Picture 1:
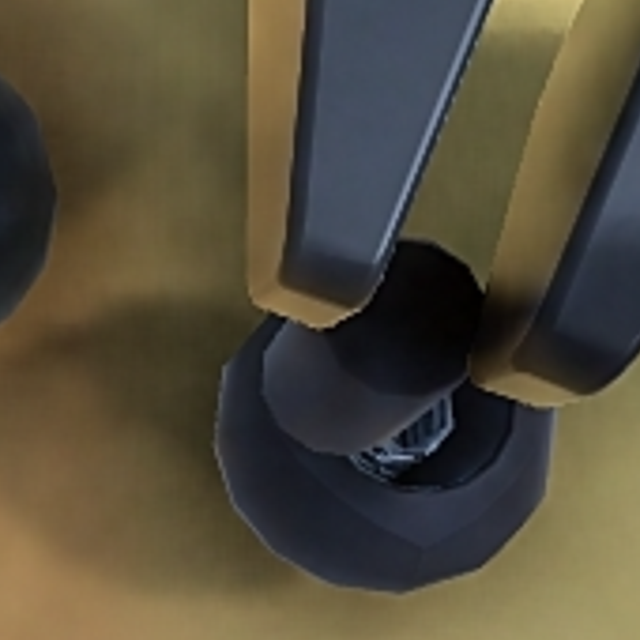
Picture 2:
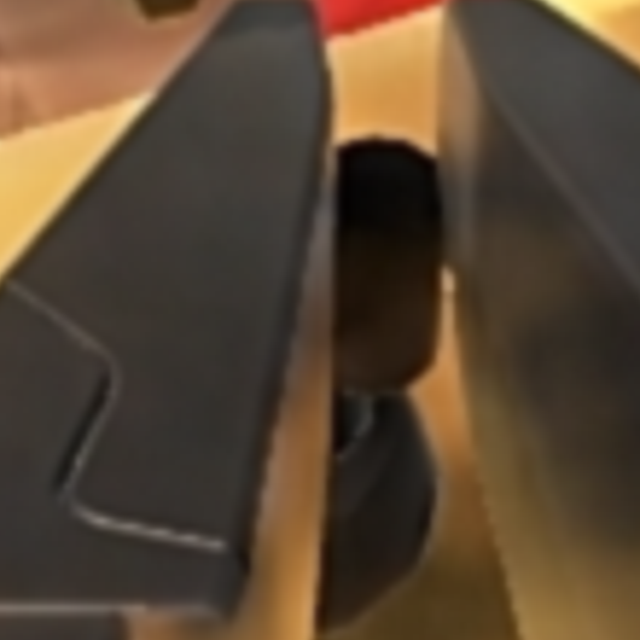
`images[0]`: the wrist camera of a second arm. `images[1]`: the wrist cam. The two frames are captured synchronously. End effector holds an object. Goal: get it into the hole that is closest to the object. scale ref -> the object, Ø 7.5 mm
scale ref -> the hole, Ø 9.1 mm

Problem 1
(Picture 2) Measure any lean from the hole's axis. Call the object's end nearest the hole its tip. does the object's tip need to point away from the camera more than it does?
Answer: no
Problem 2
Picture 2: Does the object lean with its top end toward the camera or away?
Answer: toward
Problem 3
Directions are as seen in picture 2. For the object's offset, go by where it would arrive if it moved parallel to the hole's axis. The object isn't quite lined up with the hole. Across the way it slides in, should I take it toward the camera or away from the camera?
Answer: toward
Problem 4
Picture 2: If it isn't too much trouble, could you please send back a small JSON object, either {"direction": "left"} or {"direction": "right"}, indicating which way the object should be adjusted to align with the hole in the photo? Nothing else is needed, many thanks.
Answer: {"direction": "left"}
